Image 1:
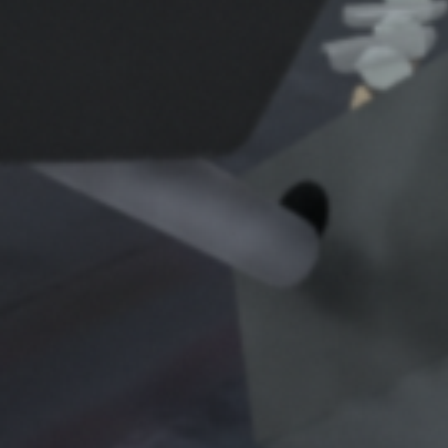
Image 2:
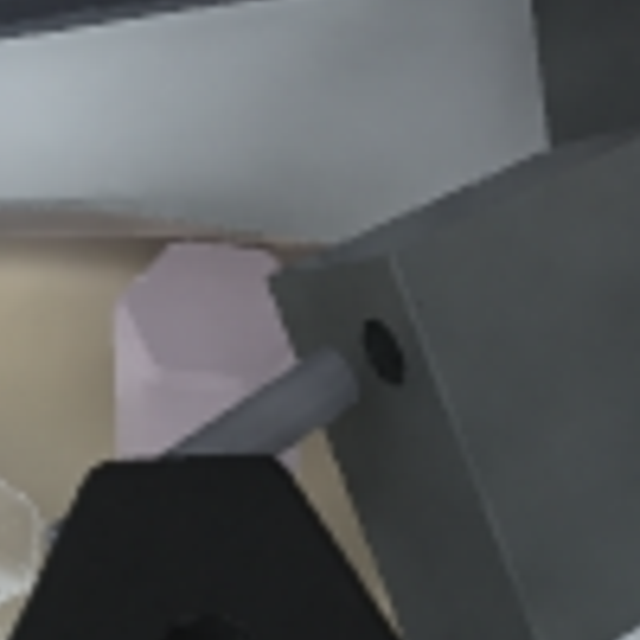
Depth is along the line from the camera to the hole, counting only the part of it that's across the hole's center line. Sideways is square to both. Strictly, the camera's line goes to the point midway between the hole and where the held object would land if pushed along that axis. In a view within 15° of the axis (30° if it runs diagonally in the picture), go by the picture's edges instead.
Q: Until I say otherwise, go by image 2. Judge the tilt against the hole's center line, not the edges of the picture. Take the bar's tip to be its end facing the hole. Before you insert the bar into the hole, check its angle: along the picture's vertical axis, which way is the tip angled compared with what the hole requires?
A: Up

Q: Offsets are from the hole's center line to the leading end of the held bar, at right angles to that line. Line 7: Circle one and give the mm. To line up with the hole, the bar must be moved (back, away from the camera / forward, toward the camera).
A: Forward, toward the camera, 4 mm

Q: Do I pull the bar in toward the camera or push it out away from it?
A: Pull it in toward the camera, 4 mm.
